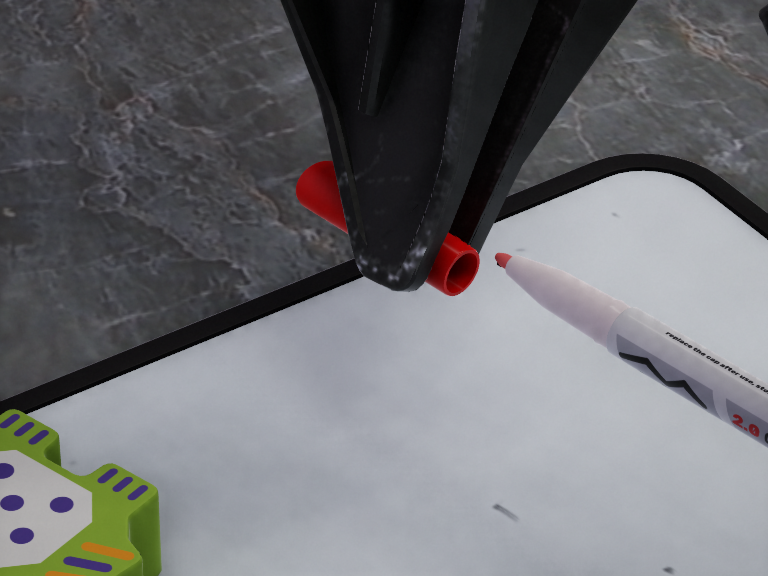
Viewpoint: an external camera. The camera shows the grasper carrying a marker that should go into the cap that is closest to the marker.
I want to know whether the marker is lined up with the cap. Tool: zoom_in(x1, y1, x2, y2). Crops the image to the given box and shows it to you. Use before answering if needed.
zoom_in(410, 150, 610, 350)
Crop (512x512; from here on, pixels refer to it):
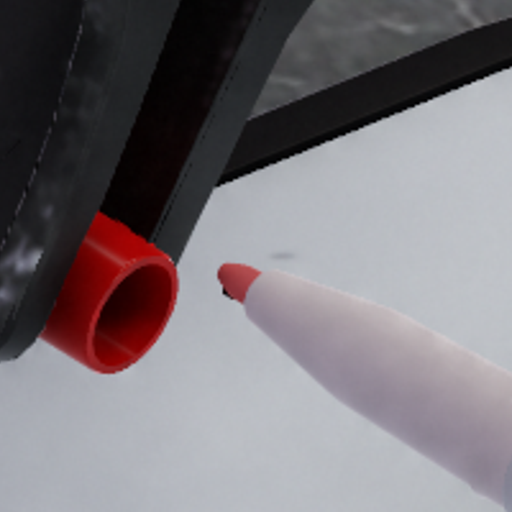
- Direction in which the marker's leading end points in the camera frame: [-0.71, -0.44, 0.55]
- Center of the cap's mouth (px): [132, 315]
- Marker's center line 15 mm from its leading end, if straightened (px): [366, 360]
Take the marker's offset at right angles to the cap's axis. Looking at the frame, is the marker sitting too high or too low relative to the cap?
Too high
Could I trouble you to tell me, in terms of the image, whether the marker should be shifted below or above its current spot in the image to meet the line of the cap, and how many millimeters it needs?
Below, 6.5 mm
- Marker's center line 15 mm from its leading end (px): [367, 356]
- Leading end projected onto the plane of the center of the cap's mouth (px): [166, 236]
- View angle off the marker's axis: 58 degrees
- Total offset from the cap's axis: 6.8 mm
